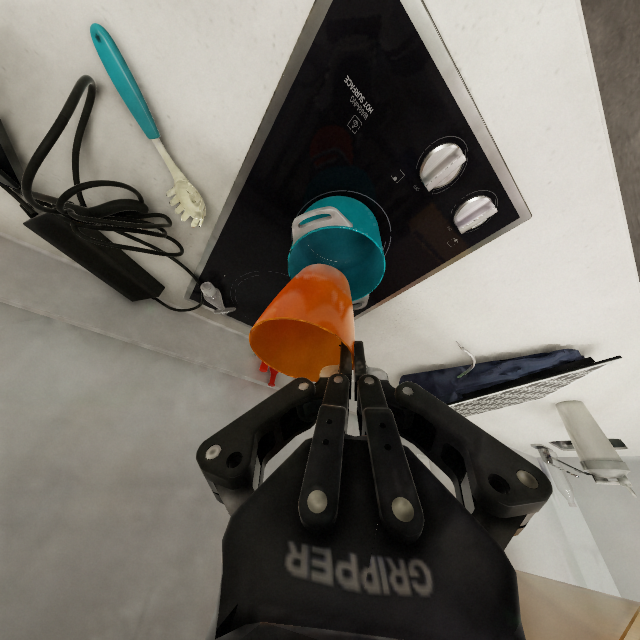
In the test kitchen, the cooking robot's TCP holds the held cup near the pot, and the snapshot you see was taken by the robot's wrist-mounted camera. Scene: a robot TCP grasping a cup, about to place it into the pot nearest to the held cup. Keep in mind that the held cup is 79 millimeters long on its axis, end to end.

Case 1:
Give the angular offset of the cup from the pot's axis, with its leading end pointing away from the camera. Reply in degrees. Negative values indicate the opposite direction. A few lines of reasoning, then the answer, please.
If it were straight, the cup would be seen about 45° from end-on
It's seen about 41° from end-on
Its back end leans 45 - 41 = 4° towards the camera, so its leading end points away from the camera
Answer: +4
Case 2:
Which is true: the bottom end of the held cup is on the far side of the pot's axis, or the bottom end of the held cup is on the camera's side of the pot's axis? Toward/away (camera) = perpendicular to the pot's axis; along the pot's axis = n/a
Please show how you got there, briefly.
Leading end at [323, 286], pot at [335, 271]
Gap along the axis ≈ 50.1 mm
Pushed straight in, it lands at [326, 253]
Its miss has a component of 17.5 px towards the camera
Scale that way ≈ 0.71 px/mm
Offset = 17.5 / 0.71 = 24.6 mm
Answer: Camera's side
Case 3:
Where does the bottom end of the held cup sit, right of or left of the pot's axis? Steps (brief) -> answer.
Leading end at [323, 286], pot at [335, 271]
Gap along the axis ≈ 50.1 mm
Pushed straight in, it lands at [326, 253]
Its miss has a component of 10.2 px left
Scale that way ≈ 0.89 px/mm
Offset = 10.2 / 0.89 = 11.5 mm
Answer: Left
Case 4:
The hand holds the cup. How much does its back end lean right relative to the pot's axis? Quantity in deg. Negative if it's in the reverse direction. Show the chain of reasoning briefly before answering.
Leading end at [323, 286]
50 mm back along its center line: [309, 325]
If it were straight, that would be at [318, 329]
The difference has a component of 8.8 px left
At about 1.23 px/mm, that's 8.8 / 1.23 = 7.2 mm
Its back end leans asin(7.2 / 50) = 8° that way, so its leading end points right
Answer: -8
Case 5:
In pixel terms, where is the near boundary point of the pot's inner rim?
[339, 227]
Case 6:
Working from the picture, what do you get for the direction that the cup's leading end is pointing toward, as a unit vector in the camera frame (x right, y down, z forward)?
[0.22, -0.73, 0.65]
